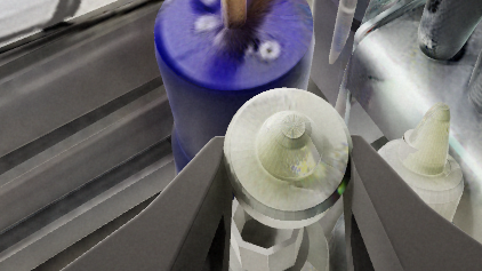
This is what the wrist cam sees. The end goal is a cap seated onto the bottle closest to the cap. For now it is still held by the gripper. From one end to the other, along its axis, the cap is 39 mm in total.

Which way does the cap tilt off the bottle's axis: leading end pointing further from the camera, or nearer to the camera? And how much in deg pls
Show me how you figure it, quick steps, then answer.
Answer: If it were straight, the cap would be seen about 24° from end-on
It's seen about 10° from end-on
Its back end leans 24 - 10 = 14° nearer to the camera, so its leading end points further from the camera
So: further, 14°

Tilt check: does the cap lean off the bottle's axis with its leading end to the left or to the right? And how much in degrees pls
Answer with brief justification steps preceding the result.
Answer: Leading end at (285, 171)
30 mm back along its center line: (286, 137)
If it were straight, that would be at (286, 94)
The difference has a component of 0.7 px to the left
At about 6.38 px/mm, that's 0.7 / 6.38 = 0.1 mm
Its back end leans asin(0.1 / 30) = 0° that way
So: 0°
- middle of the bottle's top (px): (265, 216)
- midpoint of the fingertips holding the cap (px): (287, 161)
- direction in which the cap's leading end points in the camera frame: [-0.01, 0.34, 0.94]
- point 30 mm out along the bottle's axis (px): (262, 161)
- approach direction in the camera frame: [-0.01, 0.56, 0.83]
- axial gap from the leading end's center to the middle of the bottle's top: 24.0 mm
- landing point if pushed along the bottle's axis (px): (284, 214)
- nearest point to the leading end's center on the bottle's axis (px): (263, 174)
